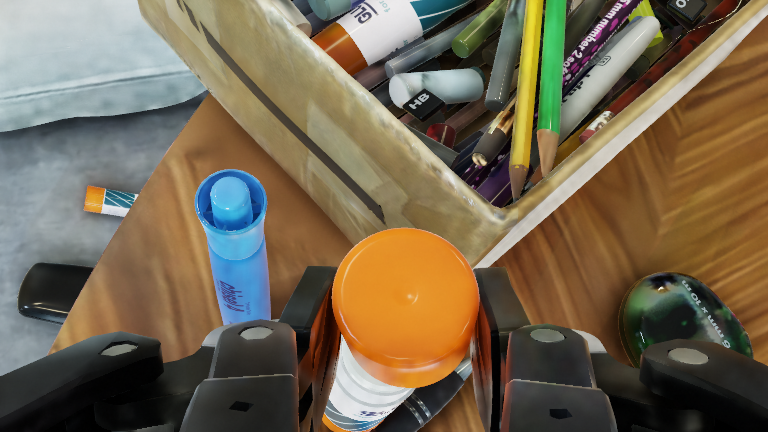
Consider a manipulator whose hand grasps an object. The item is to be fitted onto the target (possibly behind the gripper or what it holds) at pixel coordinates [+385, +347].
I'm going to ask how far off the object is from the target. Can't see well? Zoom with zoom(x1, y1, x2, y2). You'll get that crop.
zoom(270, 162, 540, 432)
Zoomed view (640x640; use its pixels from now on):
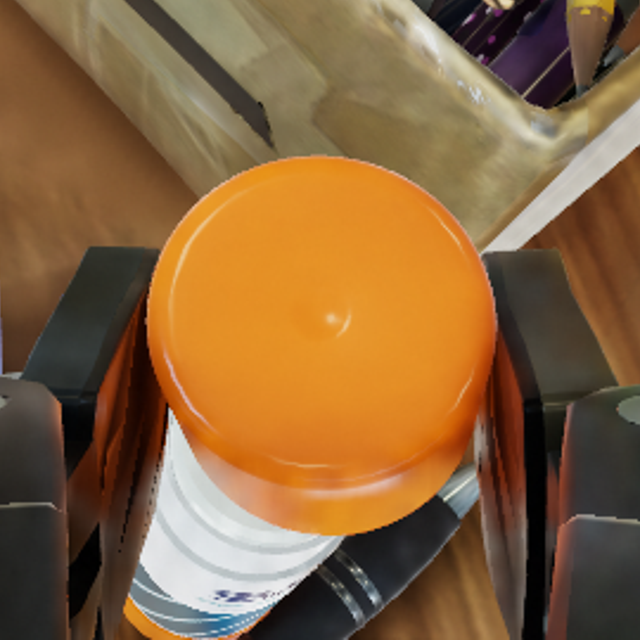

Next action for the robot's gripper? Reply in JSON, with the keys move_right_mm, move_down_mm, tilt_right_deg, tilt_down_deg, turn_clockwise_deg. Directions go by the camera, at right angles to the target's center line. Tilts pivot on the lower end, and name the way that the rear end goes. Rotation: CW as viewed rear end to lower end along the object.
{"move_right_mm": 0.2, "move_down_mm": -2.3, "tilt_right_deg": 10, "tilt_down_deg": -1, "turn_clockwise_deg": 0}

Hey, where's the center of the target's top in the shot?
[273, 439]

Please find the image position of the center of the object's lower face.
[326, 385]

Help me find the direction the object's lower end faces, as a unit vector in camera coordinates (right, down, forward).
[0.03, 0.37, 0.93]

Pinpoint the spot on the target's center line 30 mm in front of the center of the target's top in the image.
[320, 371]

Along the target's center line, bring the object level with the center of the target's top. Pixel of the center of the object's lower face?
[271, 459]
